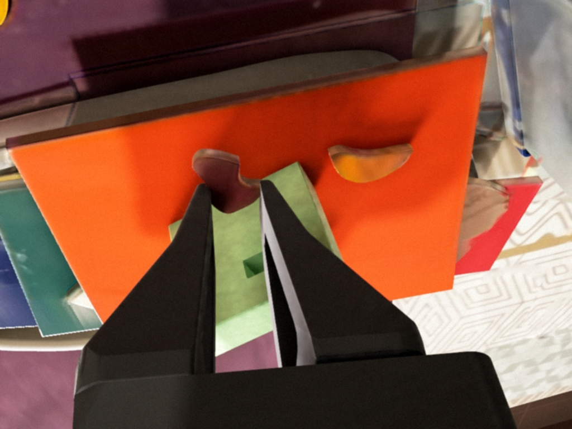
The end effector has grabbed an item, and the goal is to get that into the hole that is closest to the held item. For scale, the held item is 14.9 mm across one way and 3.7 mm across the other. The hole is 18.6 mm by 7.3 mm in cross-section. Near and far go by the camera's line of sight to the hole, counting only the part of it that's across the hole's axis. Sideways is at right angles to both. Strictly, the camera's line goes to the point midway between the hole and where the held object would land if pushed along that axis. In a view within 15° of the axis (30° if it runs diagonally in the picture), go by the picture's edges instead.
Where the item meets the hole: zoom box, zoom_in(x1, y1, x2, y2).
zoom_in(150, 100, 360, 310)
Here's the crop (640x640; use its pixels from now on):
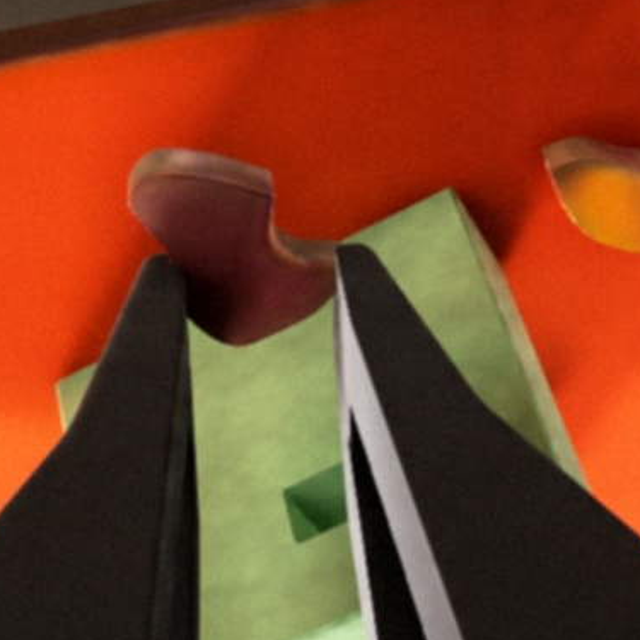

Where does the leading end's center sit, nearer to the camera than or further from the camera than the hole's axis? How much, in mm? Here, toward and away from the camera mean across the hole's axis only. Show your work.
Leading end at (291, 314), hole at (367, 480)
Gap along the axis ≈ 28.9 mm
Pushed straight in, it lands at (412, 470)
Its miss has a component of 20.5 px nearer to the camera
Scale that way ≈ 7.58 px/mm
Offset = 20.5 / 7.58 = 2.7 mm
So: 2.7 mm nearer

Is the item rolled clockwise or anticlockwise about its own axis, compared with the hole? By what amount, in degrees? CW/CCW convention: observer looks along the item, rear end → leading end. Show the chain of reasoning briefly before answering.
Across its leading end, its midline runs from (236, 343) to (348, 285)
Matched to the hole, that would run from (236, 346) to (347, 282)
So it's rolled about 4° clockwise
So: 4 deg clockwise

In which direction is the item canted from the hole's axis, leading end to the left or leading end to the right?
right

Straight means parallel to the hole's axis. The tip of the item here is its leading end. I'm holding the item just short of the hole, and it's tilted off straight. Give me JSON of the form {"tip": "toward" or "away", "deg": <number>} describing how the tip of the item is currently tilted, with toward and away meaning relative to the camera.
{"tip": "toward", "deg": 10}

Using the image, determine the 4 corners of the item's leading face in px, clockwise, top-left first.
(235, 330), (346, 272), (349, 298), (237, 357)

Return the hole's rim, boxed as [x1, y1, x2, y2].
[281, 415, 457, 545]

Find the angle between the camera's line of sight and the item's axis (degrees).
54

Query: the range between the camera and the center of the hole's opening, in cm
20.2 cm

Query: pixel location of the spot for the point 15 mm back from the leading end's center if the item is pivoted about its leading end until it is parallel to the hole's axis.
(216, 218)
